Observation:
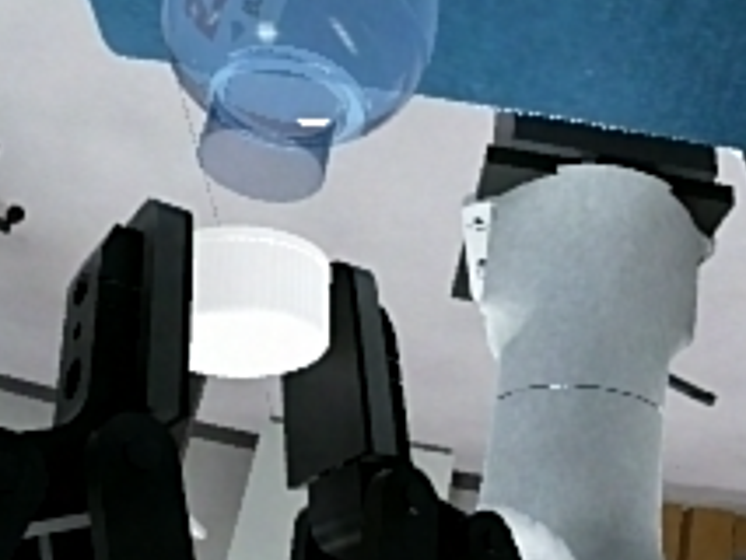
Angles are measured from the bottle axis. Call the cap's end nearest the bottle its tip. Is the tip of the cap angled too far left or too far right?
Too far left

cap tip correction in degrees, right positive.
12

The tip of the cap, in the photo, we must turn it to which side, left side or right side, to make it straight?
right

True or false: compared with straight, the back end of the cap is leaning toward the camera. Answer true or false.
true

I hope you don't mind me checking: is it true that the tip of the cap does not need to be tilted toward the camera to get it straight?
No

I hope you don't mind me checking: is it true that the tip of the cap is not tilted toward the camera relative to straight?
Yes
